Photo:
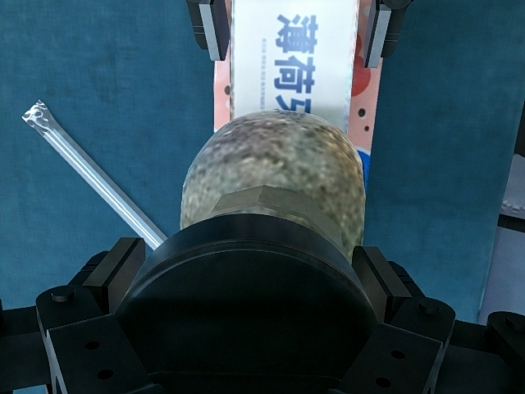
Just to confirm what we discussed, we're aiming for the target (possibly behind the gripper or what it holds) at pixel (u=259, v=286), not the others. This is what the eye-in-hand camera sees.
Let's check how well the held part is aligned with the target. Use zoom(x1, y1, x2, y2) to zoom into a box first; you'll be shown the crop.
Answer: zoom(70, 74, 390, 394)
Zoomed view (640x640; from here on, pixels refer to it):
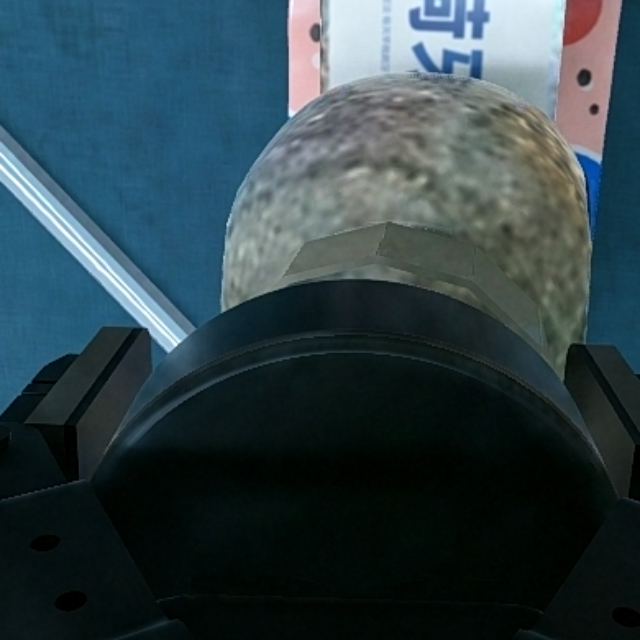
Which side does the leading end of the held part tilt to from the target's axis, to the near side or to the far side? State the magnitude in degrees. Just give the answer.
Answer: 4° to the far side
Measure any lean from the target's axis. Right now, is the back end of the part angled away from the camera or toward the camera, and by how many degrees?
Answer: Toward the camera, 4 degrees
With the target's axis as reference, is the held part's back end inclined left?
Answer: No
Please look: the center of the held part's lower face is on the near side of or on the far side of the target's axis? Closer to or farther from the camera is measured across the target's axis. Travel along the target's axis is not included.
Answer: Near side
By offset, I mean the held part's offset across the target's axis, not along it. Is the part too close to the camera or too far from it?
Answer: Too close
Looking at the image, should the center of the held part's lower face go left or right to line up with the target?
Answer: Right
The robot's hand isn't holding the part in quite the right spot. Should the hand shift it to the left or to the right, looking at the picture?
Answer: It should shift it to the right.
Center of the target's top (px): (380, 424)
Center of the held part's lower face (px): (355, 502)
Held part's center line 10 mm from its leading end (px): (353, 546)
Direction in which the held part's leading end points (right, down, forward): [-0.02, -0.29, 0.96]
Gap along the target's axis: 25 mm
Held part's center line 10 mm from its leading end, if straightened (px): (343, 548)
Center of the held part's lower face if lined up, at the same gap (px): (357, 518)
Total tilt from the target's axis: 8°
